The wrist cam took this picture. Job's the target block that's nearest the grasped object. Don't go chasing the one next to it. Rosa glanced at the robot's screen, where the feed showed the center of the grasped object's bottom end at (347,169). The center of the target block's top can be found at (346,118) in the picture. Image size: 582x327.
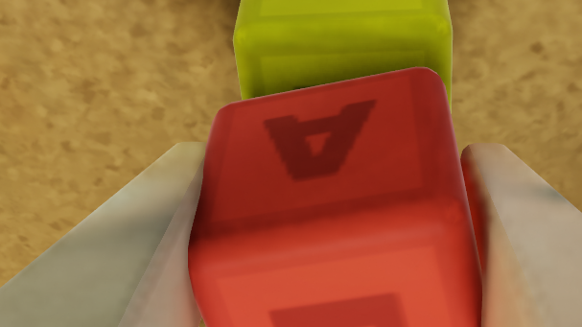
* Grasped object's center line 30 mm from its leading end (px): (347,314)
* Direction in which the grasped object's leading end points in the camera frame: [0.06, -0.47, 0.88]
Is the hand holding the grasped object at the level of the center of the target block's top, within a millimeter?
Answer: No
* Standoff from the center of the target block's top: 8.8 mm
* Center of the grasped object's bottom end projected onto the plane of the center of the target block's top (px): (347,133)
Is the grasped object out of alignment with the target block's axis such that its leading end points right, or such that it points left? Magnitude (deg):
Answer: Right, 0.1°
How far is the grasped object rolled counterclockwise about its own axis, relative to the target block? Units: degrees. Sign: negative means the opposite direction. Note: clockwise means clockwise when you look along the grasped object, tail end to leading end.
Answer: 9.8
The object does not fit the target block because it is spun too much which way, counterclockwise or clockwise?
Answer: counterclockwise
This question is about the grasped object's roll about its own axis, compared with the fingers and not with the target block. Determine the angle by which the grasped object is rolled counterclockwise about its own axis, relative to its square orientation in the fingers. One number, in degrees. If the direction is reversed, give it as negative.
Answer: 12.5
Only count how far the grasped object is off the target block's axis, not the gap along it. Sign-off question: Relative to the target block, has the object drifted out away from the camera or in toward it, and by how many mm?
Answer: Out away from the camera, 3.2 mm
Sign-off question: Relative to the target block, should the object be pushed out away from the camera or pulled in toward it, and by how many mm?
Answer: In toward the camera, 3.2 mm
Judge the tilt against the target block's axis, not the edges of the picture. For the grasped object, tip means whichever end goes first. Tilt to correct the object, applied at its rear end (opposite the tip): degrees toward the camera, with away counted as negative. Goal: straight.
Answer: -5.4°
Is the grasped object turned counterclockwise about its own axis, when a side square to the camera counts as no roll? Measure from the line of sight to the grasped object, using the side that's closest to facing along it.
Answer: Yes
